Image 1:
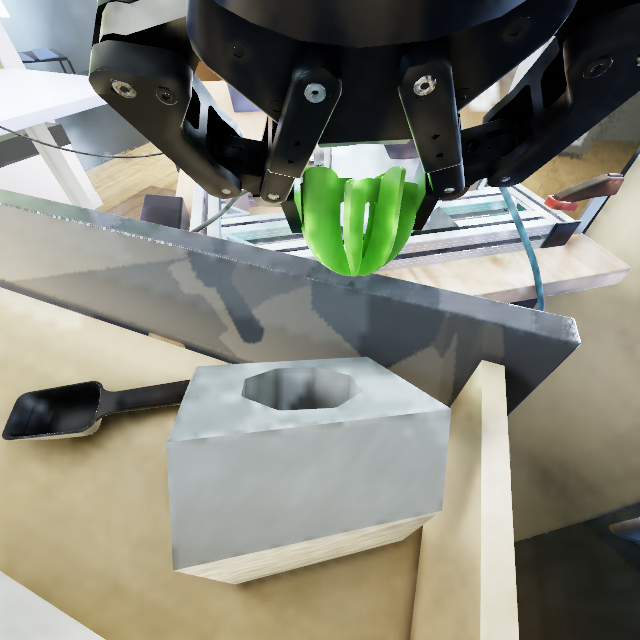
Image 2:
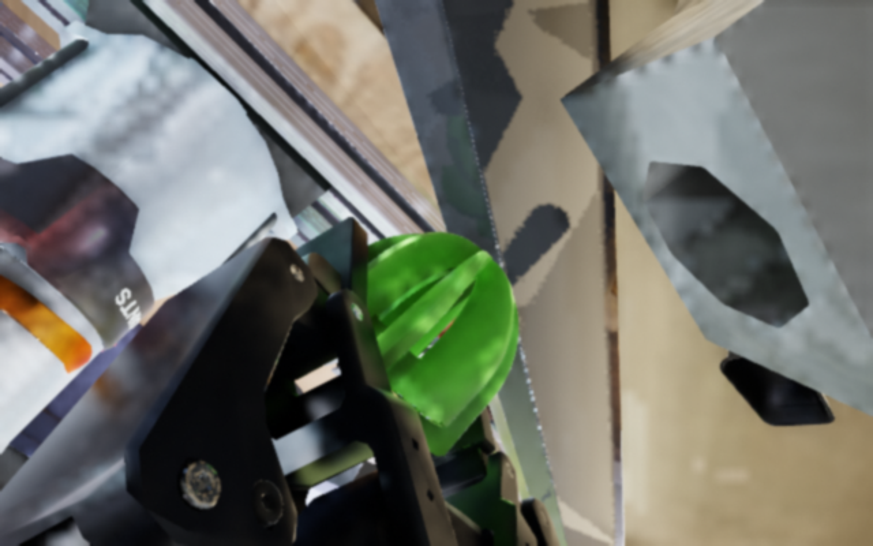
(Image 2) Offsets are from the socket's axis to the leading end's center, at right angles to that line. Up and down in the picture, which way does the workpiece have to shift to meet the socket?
Down
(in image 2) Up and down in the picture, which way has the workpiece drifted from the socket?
Up
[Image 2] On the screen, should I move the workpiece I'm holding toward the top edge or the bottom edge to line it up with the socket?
bottom
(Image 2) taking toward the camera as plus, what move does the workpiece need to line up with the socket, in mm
+3.5 mm
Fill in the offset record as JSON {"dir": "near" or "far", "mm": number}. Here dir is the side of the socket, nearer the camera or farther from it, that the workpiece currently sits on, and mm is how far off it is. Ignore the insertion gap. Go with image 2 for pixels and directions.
{"dir": "far", "mm": 3.5}
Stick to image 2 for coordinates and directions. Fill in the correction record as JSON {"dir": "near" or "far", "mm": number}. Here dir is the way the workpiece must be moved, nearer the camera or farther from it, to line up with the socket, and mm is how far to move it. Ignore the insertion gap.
{"dir": "near", "mm": 3.5}
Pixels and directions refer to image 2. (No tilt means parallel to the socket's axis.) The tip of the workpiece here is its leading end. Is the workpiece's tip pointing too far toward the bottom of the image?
No
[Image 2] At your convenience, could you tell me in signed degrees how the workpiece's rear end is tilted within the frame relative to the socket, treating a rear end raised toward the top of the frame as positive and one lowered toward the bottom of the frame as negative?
-9°
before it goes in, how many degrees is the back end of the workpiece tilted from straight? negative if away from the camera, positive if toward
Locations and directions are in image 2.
+11°
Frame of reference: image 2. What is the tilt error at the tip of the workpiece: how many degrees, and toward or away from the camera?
11° away from the camera
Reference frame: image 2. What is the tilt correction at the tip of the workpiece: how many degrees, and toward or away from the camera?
11° toward the camera
